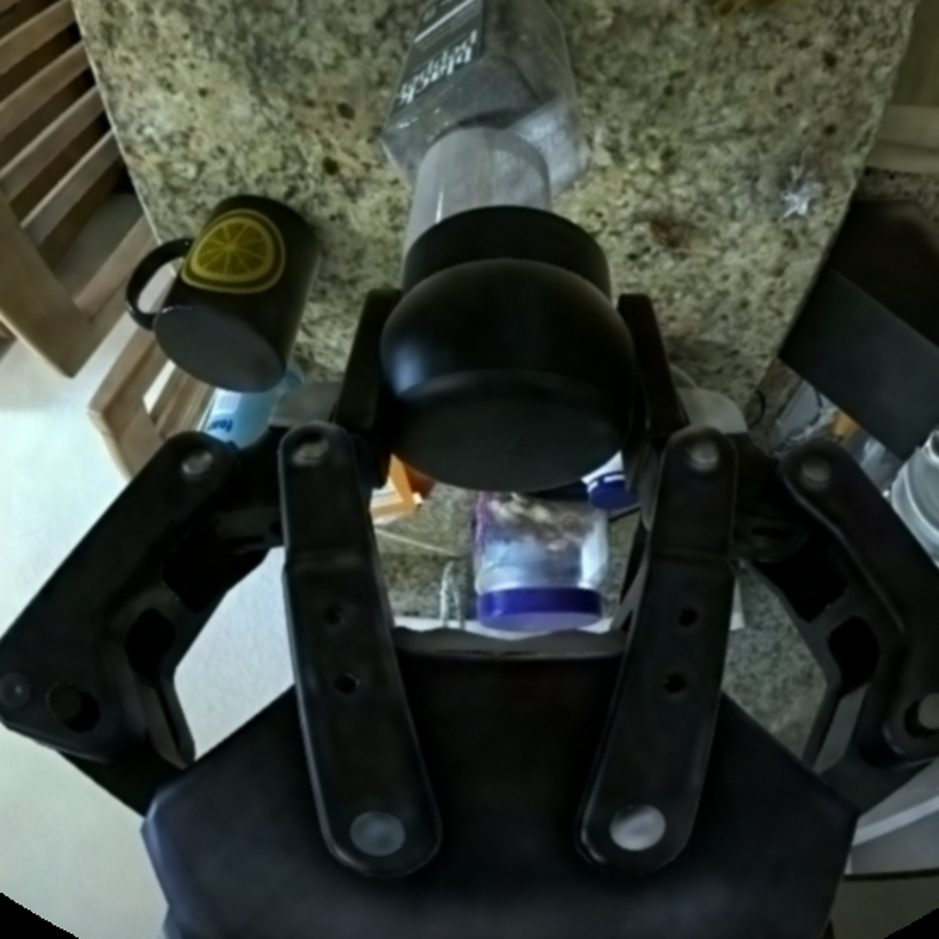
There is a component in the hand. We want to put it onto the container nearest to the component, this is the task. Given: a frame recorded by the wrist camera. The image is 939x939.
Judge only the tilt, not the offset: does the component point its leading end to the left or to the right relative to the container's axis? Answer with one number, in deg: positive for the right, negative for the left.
0

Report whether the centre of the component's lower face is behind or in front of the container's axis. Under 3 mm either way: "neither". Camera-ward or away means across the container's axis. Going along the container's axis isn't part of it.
in front

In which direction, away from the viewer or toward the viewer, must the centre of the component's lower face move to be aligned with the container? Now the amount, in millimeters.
away, 14.7 mm
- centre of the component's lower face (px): (505, 283)
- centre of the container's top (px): (479, 277)
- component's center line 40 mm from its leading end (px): (503, 437)
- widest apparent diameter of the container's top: 158 px
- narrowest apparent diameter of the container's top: 107 px
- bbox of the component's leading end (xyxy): [402, 204, 609, 346]
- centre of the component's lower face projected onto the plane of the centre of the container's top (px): (506, 237)
